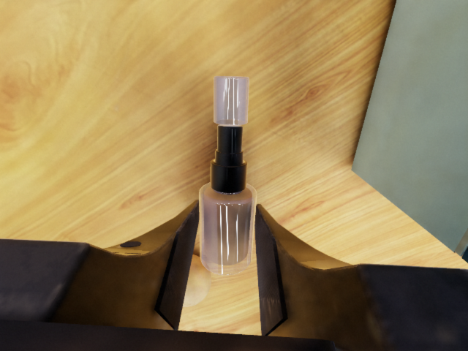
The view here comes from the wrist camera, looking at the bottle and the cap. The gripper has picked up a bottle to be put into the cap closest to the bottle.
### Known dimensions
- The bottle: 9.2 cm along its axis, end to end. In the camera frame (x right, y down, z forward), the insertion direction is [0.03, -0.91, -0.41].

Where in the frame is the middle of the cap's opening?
[230, 122]
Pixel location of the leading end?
[230, 125]
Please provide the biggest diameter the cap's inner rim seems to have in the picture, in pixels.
30
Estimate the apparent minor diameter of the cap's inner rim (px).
6
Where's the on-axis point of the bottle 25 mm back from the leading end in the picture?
[228, 166]
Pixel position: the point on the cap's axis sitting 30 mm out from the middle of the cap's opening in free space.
[229, 169]
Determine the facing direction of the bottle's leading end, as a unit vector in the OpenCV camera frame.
[0.04, -0.94, -0.33]
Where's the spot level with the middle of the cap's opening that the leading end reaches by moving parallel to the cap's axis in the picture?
[230, 122]
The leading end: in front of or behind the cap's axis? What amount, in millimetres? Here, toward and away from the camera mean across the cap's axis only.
Can't tell exactly from this view: probably between 8 mm in front and 5 mm behind. I'd look again from closer, or from another side.
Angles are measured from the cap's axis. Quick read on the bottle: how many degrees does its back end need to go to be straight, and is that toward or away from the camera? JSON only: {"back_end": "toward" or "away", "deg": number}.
{"back_end": "away", "deg": 5}
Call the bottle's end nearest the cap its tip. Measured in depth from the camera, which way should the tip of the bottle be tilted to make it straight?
Toward the camera
